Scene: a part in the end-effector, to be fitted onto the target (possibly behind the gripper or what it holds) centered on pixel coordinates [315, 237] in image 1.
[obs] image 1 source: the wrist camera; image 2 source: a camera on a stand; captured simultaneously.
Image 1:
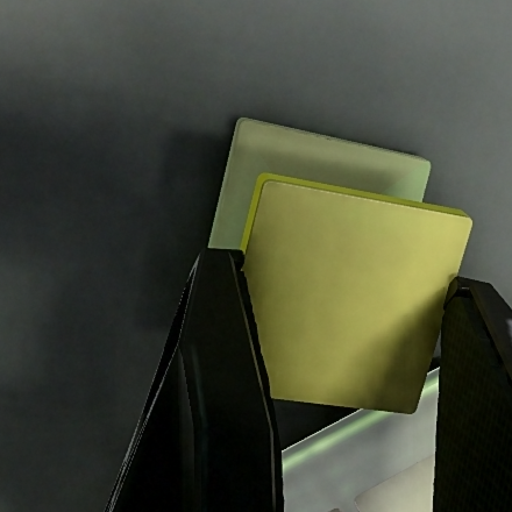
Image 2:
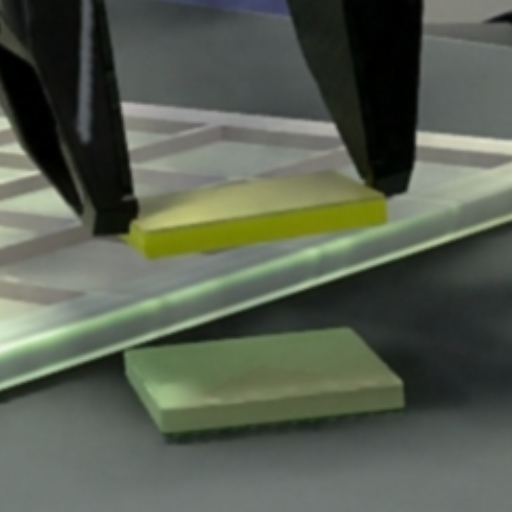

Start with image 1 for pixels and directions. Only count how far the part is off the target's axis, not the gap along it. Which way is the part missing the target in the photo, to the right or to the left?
It's missing it to the left.
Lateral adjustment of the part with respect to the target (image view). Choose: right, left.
Right
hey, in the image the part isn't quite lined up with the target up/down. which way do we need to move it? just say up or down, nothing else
up
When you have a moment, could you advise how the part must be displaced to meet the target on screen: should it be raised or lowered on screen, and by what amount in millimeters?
Raised, 3.4 mm
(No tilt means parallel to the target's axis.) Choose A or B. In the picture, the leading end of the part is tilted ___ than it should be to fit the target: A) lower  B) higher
B
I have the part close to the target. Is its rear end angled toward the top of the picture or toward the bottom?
Bottom
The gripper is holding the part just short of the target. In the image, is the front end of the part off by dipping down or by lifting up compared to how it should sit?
up
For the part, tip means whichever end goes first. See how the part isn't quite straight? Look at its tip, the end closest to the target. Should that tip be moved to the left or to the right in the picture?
Right
